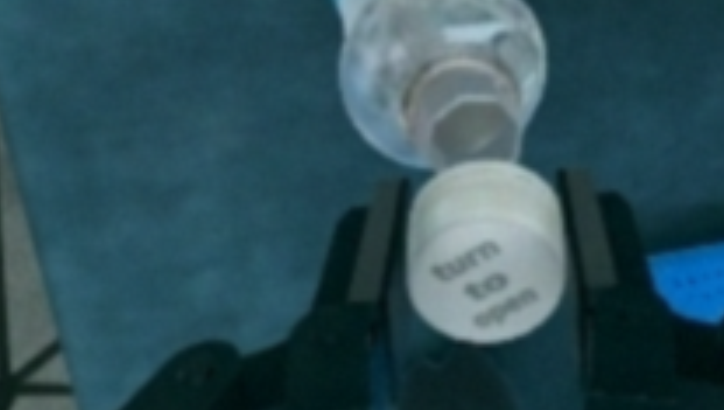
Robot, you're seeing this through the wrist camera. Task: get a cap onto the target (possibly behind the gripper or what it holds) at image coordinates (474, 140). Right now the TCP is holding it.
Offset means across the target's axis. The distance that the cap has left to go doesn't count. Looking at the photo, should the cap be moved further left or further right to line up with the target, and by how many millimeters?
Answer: Further right, 4.1 mm

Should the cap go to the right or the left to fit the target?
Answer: It should go to the right.
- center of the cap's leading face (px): (486, 223)
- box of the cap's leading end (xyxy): [408, 158, 562, 284]
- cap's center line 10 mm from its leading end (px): (486, 258)
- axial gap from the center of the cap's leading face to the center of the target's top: 3.41 cm
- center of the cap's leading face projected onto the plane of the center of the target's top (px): (457, 142)
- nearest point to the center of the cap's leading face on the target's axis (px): (506, 220)
